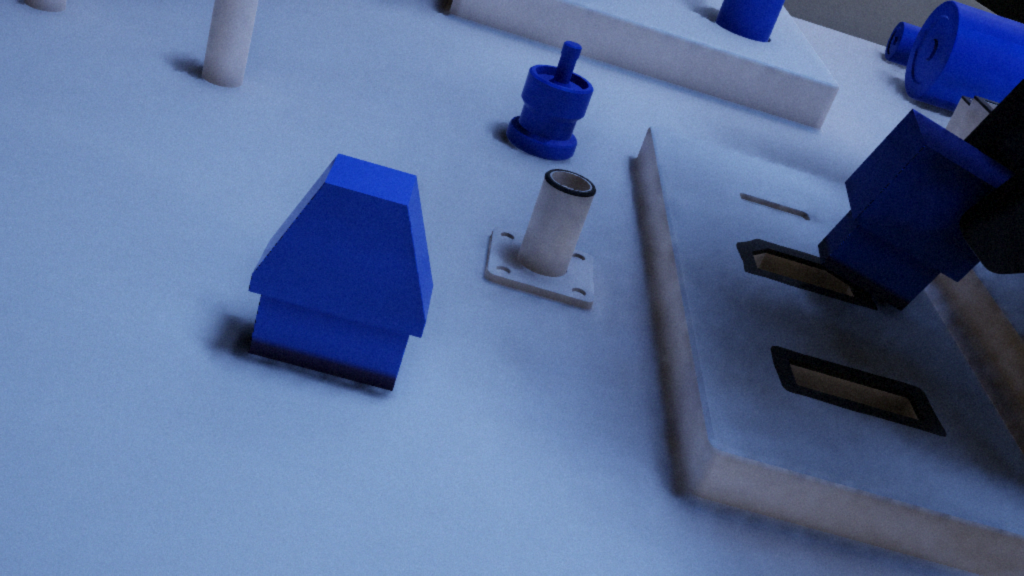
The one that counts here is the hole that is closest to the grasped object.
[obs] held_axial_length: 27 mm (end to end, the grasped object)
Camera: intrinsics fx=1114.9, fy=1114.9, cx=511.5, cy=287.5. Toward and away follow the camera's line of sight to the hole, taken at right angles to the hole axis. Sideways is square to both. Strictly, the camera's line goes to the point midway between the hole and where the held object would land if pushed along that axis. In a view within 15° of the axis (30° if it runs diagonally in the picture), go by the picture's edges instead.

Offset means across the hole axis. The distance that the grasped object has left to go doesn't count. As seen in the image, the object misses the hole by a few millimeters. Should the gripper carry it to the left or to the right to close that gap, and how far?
To the left, 8.5 mm

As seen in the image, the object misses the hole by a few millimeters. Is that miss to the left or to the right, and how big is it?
To the right, 8.5 mm

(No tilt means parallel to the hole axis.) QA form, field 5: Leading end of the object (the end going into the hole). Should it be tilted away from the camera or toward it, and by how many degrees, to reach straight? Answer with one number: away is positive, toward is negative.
-4°

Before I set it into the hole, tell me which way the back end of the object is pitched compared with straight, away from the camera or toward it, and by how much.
Toward the camera by 4°

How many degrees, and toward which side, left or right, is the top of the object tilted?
16 degrees, right

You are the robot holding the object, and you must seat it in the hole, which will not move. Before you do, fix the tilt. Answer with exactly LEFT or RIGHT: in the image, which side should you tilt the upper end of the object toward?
LEFT

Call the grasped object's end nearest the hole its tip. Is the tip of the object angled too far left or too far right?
Too far left
